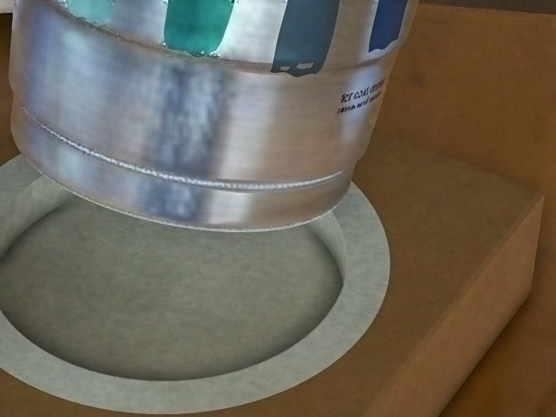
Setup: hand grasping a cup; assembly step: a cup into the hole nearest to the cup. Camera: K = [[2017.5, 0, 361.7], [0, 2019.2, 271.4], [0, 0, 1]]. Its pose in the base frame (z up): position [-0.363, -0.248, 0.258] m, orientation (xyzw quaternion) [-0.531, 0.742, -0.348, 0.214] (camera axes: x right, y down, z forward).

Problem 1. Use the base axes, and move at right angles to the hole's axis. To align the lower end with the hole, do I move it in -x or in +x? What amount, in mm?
-x, 1.4 mm
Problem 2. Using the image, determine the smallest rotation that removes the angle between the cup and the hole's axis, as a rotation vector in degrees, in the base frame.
[-14, -11, 0]
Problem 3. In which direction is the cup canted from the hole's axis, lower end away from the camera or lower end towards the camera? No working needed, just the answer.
Towards
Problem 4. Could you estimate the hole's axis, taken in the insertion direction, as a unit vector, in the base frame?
[0.00, 0.00, -1.00]
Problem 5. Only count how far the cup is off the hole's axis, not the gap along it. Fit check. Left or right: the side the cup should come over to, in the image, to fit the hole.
Left
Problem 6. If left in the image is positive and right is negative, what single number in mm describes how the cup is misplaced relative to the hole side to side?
-2.8 mm
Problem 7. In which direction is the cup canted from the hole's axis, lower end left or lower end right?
Left
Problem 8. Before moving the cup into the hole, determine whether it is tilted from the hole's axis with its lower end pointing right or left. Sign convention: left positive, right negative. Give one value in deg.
+10
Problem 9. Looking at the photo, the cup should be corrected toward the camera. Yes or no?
Yes
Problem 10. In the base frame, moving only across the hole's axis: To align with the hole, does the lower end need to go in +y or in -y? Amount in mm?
+y, 3.4 mm
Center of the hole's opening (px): (167, 253)
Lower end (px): (181, 155)
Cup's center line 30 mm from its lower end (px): (209, 9)
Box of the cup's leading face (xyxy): [10, 85, 347, 234]
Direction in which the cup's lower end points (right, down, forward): [-0.21, 0.88, 0.43]
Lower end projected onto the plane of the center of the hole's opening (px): (182, 245)
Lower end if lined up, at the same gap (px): (166, 162)
